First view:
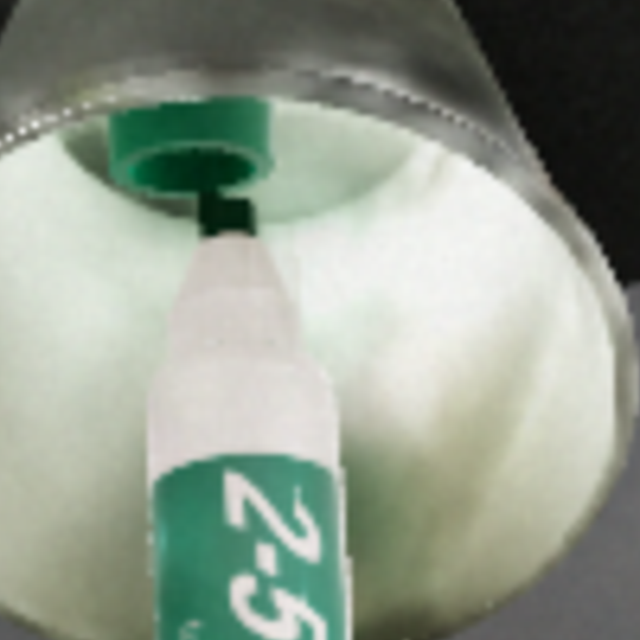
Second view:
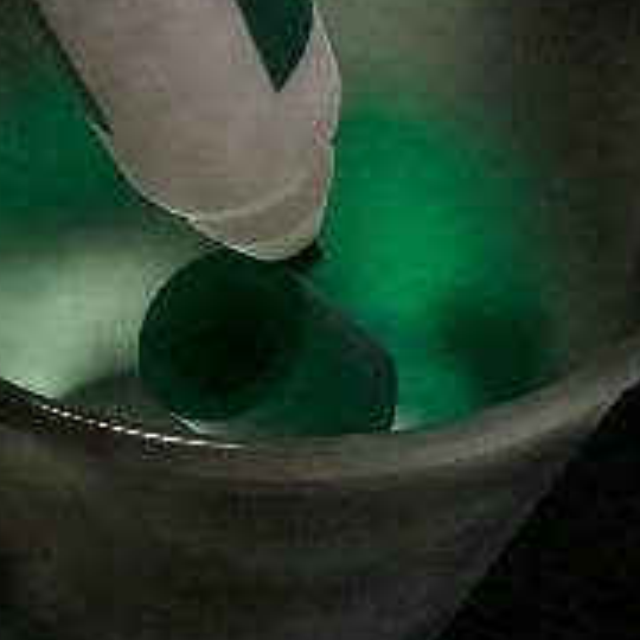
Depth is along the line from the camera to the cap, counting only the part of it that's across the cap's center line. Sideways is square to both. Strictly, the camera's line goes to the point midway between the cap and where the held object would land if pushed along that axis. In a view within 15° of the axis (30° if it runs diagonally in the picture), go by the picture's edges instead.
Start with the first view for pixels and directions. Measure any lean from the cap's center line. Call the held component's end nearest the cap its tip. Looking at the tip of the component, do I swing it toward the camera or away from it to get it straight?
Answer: Toward

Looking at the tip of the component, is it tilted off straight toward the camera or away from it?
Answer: Away

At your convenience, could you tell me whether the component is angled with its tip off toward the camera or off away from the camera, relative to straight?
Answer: Away

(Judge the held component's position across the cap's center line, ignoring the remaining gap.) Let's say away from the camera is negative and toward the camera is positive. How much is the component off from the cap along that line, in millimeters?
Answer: +9.6 mm

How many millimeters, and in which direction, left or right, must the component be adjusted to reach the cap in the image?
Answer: 2.5 mm, left

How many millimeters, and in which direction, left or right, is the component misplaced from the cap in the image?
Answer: 2.5 mm, right

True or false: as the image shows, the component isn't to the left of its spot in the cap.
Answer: True
